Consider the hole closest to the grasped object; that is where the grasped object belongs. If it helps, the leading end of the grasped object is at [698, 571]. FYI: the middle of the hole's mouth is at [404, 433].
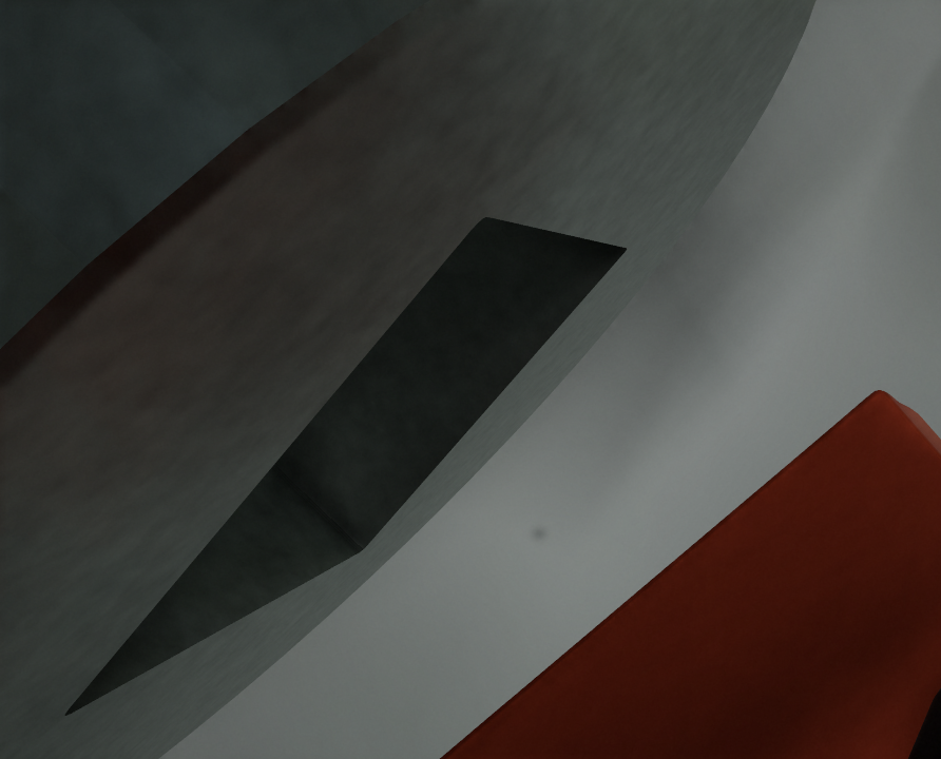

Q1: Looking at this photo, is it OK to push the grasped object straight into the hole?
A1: Not yet. Swing the grasped object's rear end 9.4° toward the top of the picture and 9.1° away from the viewer, pivoting on its leading end. Shift the grasped object 12 mm toward the bottom of the picture and 10 mm away from the viewer. Then slide it straight in.
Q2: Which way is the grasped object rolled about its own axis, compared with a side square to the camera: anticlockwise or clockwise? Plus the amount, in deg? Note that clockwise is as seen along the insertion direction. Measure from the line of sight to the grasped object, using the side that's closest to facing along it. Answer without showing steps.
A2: anticlockwise, 16.0°
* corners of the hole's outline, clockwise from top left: [483, 215], [628, 248], [362, 550], [59, 720]
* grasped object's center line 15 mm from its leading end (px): [780, 676]
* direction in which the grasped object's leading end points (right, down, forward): [-0.62, -0.75, 0.23]
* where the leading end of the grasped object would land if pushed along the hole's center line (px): [463, 350]
